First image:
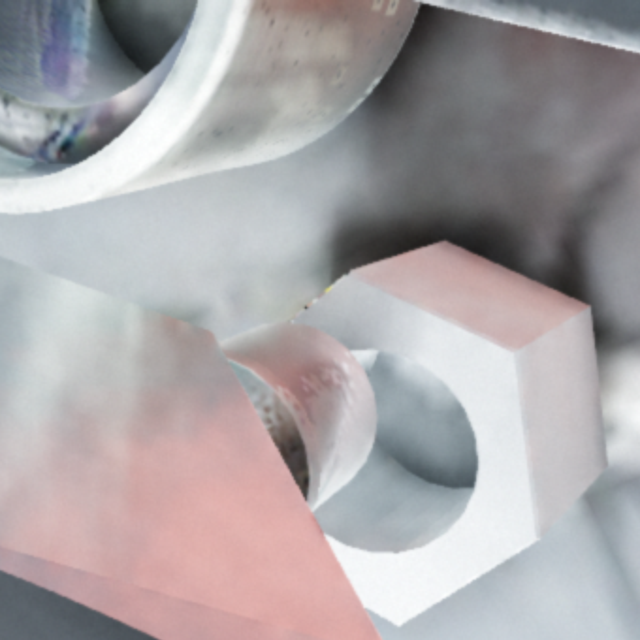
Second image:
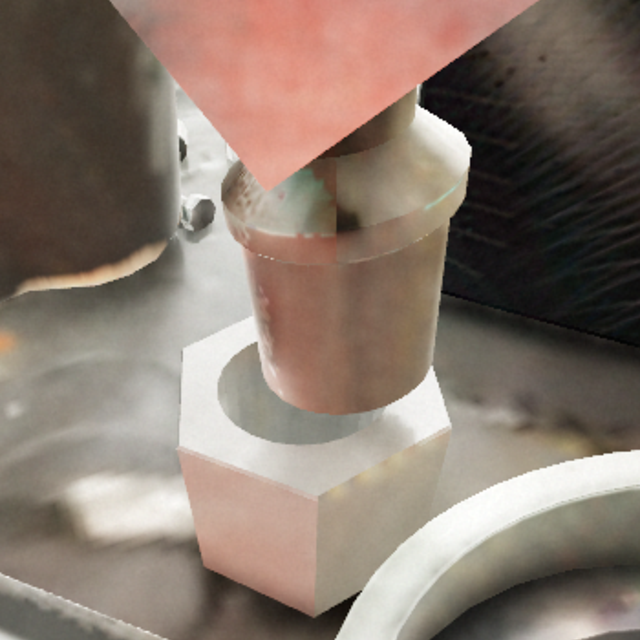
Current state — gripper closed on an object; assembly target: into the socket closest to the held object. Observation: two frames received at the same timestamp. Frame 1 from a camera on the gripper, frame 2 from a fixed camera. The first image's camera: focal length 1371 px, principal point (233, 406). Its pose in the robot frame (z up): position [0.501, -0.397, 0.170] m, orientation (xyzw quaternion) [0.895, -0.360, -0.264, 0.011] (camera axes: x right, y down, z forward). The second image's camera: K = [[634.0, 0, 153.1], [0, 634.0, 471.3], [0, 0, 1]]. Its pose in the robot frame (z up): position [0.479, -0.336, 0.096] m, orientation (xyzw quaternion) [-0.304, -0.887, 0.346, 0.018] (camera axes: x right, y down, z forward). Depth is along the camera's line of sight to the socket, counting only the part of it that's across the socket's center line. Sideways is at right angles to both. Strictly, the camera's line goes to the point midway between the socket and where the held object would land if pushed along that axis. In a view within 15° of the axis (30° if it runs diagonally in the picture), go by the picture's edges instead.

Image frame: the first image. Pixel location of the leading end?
(287, 412)
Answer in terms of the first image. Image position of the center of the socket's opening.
(372, 453)
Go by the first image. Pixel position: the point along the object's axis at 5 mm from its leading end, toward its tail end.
(270, 421)
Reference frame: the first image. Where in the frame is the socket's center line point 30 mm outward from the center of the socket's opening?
(250, 530)
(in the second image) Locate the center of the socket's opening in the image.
(302, 382)
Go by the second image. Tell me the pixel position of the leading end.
(344, 356)
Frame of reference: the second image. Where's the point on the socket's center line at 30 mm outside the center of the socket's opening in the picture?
(302, 175)
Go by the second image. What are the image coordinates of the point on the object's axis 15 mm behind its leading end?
(340, 246)
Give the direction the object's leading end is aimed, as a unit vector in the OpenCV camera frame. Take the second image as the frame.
[0.25, 0.61, 0.75]
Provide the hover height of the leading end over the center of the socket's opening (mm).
11
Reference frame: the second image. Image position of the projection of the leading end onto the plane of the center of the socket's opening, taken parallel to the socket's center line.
(340, 417)
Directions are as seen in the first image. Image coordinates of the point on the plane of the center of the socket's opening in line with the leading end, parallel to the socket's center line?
(328, 391)
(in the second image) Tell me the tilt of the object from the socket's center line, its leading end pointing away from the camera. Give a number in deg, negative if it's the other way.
1
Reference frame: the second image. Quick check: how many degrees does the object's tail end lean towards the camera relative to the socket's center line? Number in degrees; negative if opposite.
1
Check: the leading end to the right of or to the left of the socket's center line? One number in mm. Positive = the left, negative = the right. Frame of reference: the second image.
-5
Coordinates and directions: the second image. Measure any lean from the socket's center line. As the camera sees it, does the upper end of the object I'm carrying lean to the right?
No
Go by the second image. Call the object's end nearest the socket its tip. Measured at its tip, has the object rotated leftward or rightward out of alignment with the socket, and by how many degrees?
Rightward, 4°
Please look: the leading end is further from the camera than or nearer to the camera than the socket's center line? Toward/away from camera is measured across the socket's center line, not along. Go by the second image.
Nearer
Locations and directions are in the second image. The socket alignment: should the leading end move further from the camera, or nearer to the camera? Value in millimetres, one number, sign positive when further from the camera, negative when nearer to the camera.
7
